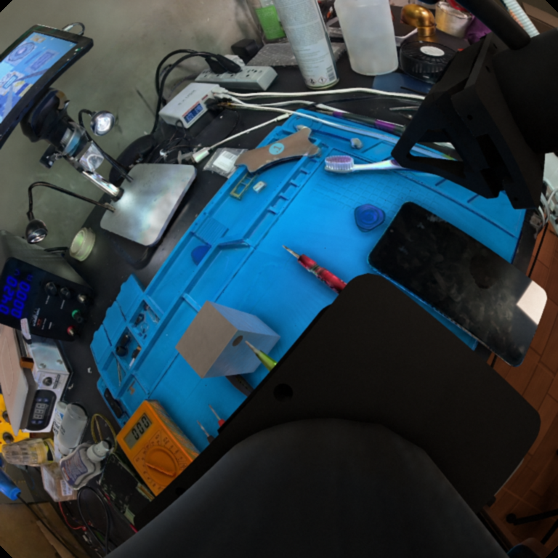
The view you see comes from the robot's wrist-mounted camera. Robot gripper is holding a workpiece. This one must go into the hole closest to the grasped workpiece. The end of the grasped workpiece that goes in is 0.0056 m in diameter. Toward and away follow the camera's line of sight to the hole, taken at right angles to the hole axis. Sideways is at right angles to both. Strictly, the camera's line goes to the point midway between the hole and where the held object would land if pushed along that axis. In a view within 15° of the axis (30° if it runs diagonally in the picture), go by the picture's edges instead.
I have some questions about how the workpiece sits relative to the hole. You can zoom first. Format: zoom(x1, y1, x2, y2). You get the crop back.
zoom(220, 290, 320, 390)
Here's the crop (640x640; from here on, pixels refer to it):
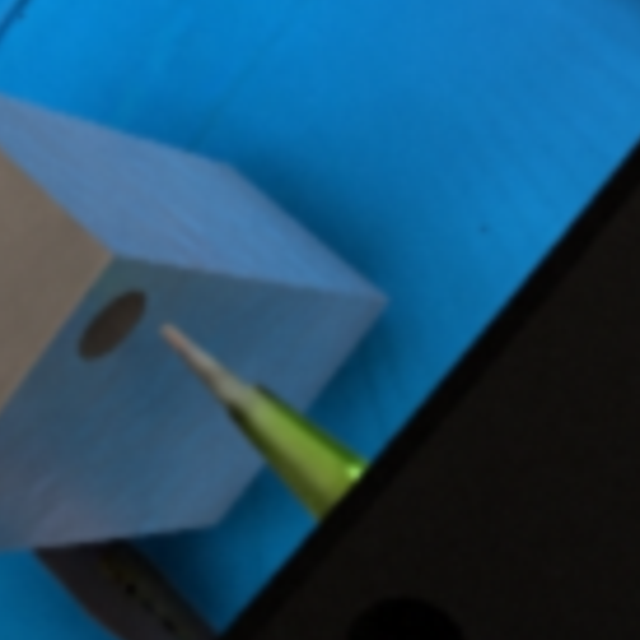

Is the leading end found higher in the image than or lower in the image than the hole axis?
higher

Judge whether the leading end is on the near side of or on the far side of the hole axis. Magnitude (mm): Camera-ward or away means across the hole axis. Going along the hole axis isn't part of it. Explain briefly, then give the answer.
Leading end at (163, 327), hole at (112, 325)
Gap along the axis ≈ 3.0 mm
Pushed straight in, it lands at (143, 308)
Its miss has a component of 10.5 px to the far side
Scale that way ≈ 4.13 px/mm
Offset = 10.5 / 4.13 = 2.5 mm
Answer: 2.5 mm to the far side

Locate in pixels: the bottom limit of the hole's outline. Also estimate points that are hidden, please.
(80, 359)

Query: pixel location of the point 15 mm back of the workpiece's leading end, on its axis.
(273, 429)

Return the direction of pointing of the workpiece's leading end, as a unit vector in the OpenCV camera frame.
[-0.72, -0.55, 0.42]

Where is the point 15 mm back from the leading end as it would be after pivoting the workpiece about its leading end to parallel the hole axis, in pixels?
(274, 427)
